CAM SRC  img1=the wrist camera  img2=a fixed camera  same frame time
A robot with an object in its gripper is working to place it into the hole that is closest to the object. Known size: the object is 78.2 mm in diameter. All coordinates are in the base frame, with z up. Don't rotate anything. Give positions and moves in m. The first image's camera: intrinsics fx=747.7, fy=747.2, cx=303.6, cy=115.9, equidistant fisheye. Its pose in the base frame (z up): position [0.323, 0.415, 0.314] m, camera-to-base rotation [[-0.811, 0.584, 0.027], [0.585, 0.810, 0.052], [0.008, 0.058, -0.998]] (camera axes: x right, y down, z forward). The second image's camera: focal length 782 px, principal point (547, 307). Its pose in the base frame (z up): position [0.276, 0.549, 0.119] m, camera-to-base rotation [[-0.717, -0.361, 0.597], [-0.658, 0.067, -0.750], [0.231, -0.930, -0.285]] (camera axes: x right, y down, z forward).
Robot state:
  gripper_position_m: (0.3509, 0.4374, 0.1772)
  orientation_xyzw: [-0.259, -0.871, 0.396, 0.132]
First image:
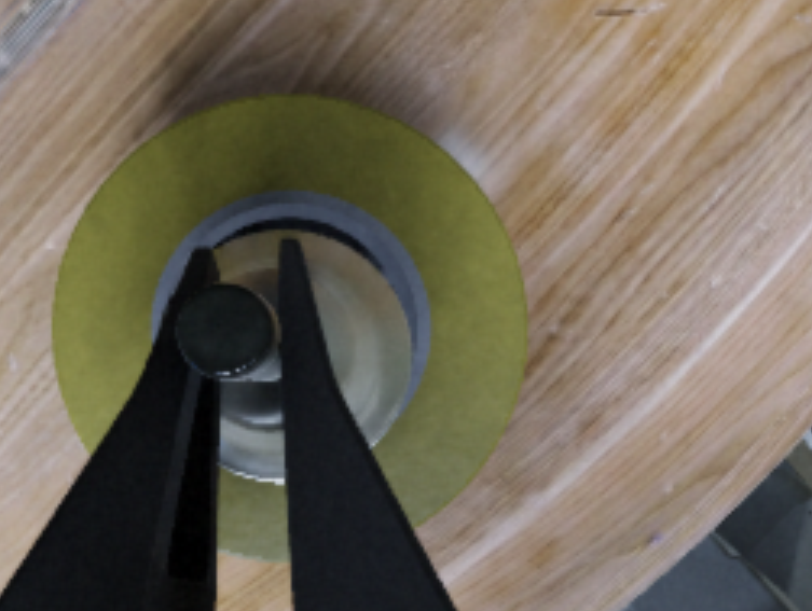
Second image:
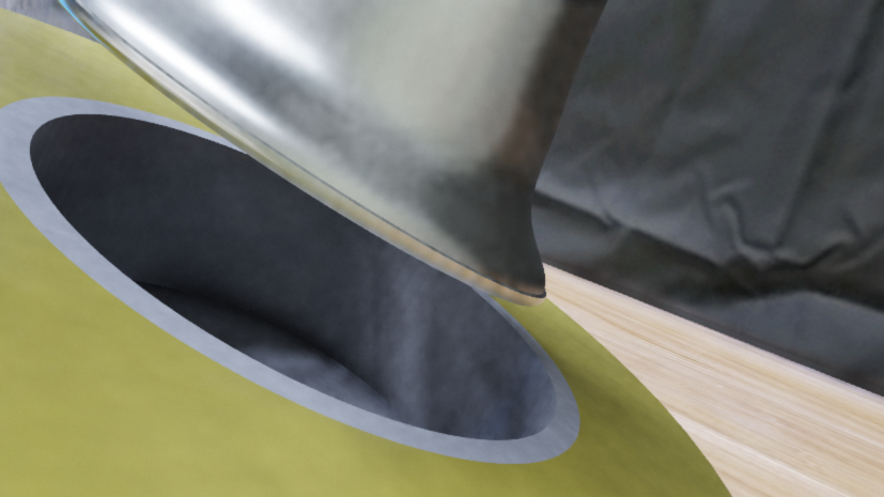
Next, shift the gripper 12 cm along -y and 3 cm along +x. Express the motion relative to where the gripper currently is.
(0.0300, -0.1200, 0.0000)
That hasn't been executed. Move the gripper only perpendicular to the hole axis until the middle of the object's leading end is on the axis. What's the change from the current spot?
(-0.0072, -0.0048, -0.0030)
